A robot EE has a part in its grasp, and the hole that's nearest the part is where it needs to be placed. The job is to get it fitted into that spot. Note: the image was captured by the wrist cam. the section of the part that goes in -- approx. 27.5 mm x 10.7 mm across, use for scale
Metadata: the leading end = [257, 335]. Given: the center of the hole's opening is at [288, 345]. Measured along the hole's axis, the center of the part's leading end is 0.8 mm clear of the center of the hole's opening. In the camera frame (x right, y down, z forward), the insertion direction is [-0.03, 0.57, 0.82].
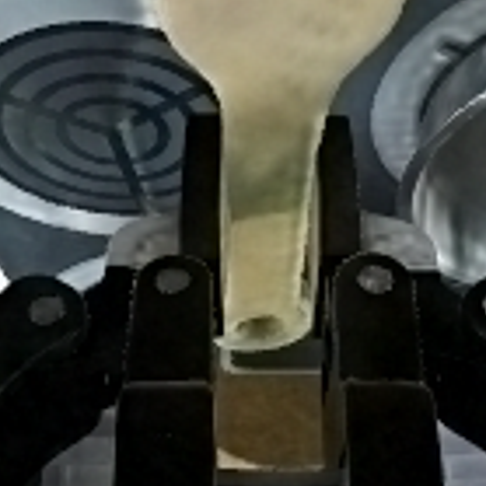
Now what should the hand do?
Swing the part's back end 4° to the near side, pivoting on its leading end. Twist it 7° clockwise, as seen from its back end. Move the part 9 mm right and 1 mm to the near side. Then slide it straight in.
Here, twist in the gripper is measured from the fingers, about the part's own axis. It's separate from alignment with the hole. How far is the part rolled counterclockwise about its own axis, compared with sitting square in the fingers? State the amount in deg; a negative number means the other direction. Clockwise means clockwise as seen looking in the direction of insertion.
7
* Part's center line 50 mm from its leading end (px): [264, 231]
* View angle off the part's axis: 27°
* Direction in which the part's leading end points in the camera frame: [-0.04, 0.62, 0.78]
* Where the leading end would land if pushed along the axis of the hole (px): [257, 337]
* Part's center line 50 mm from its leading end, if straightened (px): [263, 243]
